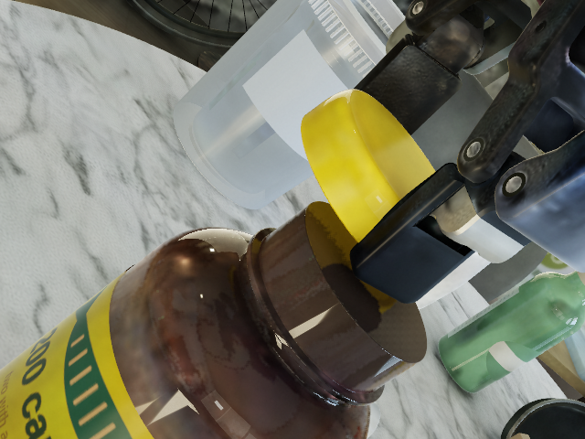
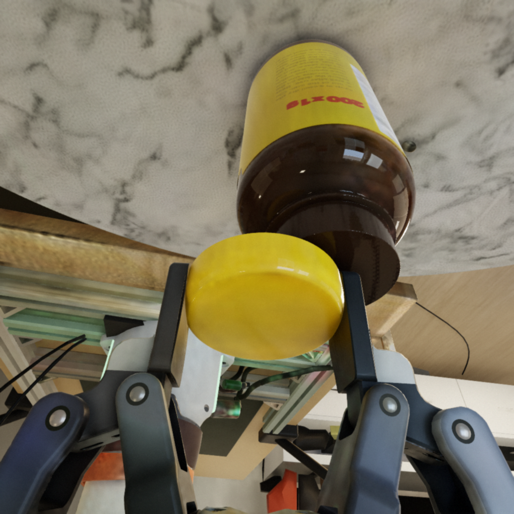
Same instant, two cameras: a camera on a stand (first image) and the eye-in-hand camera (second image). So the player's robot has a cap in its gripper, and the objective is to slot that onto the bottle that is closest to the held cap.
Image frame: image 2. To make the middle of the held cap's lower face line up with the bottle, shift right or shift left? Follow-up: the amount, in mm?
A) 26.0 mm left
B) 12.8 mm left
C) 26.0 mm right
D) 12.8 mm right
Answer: C

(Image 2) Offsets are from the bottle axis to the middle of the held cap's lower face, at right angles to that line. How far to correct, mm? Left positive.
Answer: -26.0 mm

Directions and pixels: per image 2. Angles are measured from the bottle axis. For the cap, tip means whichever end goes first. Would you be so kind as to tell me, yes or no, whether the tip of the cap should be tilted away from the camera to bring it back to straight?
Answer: No

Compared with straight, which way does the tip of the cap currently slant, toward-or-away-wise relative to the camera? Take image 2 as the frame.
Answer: Away from the camera

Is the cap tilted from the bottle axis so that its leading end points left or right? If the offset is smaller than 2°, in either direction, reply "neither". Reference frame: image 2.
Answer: neither
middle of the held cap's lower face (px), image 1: (365, 198)
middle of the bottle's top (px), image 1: (368, 279)
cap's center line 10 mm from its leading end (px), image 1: (394, 179)
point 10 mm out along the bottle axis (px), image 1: (398, 257)
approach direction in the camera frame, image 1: [-0.74, 0.56, 0.37]
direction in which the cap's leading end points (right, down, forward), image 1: [-0.77, 0.53, 0.36]
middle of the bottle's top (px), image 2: (332, 278)
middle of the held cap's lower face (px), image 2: (263, 289)
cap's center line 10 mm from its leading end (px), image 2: (263, 311)
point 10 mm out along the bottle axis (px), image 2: (335, 299)
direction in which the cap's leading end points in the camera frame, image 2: [0.02, -0.71, 0.71]
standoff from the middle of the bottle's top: 5.9 mm
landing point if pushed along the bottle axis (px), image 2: (263, 277)
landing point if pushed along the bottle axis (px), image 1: (348, 211)

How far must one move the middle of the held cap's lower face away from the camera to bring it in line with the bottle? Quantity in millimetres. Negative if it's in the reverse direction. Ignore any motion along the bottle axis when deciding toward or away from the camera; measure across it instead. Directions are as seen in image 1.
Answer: -19.2

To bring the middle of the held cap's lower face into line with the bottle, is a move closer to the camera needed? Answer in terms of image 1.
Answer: yes

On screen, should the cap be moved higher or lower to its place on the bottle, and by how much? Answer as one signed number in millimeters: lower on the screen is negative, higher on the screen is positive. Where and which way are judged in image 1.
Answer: -17.7 mm

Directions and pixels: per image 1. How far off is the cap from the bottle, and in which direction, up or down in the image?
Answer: 17.7 mm up
